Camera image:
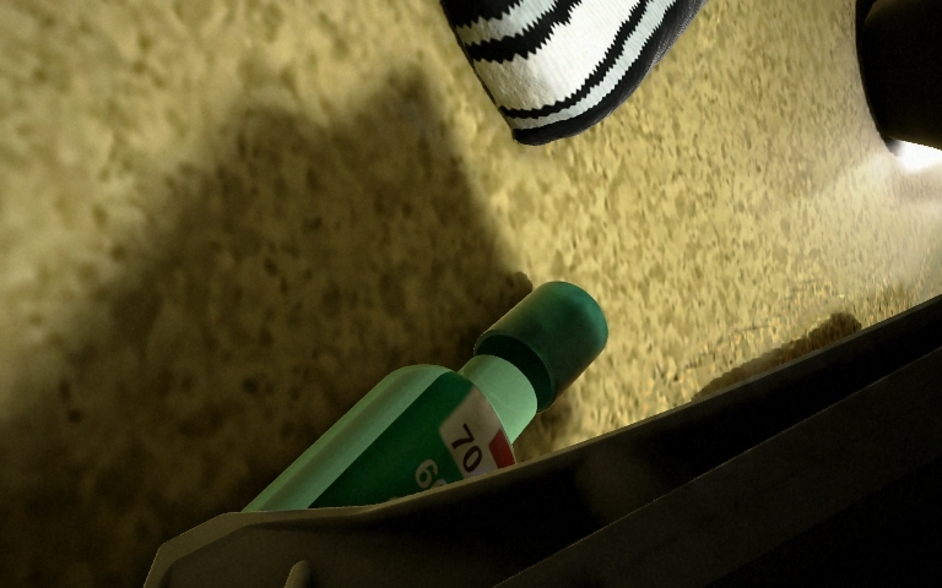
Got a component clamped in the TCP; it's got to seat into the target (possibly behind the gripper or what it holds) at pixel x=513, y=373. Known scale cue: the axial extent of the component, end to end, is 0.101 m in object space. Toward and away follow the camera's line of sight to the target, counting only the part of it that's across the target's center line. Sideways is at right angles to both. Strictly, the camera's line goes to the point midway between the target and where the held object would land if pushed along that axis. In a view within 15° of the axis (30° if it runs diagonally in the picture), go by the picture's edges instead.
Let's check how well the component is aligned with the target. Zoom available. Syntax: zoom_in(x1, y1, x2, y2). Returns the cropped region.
zoom_in(360, 320, 600, 560)
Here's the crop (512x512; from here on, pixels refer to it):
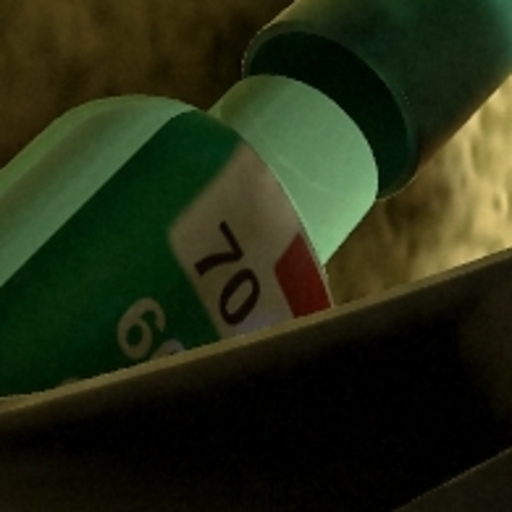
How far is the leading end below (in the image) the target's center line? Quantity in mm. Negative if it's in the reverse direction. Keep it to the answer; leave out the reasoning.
1
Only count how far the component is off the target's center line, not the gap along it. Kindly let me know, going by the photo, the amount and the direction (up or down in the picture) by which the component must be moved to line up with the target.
Up, 1 mm
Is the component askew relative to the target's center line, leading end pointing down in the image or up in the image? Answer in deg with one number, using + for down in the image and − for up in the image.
-3
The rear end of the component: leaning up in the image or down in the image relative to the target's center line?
down
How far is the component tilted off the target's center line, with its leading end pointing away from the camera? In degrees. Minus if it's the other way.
1
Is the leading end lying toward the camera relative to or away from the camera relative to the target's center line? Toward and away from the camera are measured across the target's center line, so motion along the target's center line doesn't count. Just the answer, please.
away
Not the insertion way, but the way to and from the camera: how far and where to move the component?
2 mm closer to the camera
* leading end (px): [296, 151]
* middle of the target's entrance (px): [326, 114]
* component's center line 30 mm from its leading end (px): [132, 335]
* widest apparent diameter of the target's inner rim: 191 px
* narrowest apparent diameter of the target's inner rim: 124 px
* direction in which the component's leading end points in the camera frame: [0.53, -0.49, 0.69]
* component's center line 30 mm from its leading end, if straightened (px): [116, 324]
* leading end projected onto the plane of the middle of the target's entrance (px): [322, 127]
